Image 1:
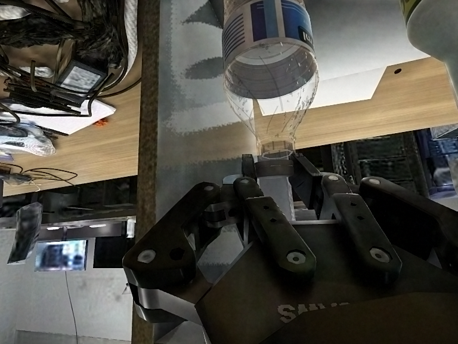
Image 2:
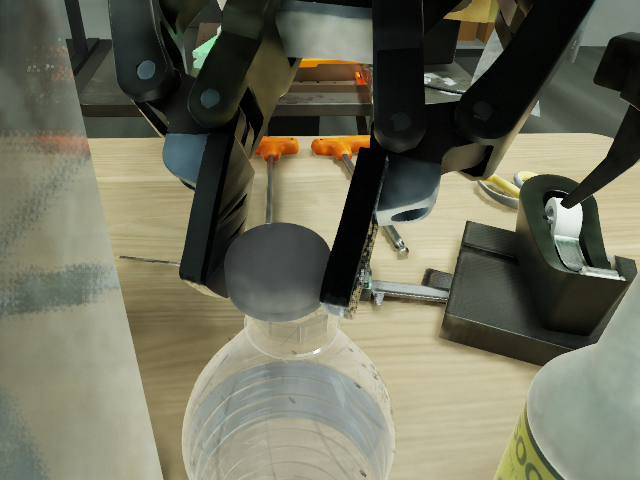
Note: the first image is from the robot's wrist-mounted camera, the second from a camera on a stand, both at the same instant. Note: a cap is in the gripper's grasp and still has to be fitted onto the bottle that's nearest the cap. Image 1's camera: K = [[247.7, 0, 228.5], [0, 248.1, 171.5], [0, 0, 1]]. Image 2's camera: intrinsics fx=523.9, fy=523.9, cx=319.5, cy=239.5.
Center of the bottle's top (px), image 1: (277, 154)
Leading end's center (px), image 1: (272, 162)
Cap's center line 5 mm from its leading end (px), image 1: (273, 170)
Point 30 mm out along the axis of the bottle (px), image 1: (281, 199)
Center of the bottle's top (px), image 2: (293, 298)
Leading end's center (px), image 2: (279, 281)
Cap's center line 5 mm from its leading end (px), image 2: (279, 267)
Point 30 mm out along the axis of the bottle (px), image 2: (295, 197)
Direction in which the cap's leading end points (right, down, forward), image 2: [-0.02, 0.73, 0.68]
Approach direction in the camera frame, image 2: [-0.05, 0.82, 0.57]
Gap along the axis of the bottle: 5 mm
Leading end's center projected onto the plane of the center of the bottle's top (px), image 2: (279, 298)
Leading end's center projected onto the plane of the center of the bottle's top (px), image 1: (271, 154)

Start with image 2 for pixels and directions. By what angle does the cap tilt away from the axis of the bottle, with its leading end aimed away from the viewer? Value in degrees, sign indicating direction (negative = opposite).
7.9

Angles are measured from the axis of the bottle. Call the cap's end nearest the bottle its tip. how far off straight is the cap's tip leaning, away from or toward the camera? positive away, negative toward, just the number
+7.9°

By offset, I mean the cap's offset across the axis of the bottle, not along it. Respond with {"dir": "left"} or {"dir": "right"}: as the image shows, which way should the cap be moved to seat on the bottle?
{"dir": "right"}

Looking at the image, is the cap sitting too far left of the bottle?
Yes

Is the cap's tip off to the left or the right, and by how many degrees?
The right, 2.1°
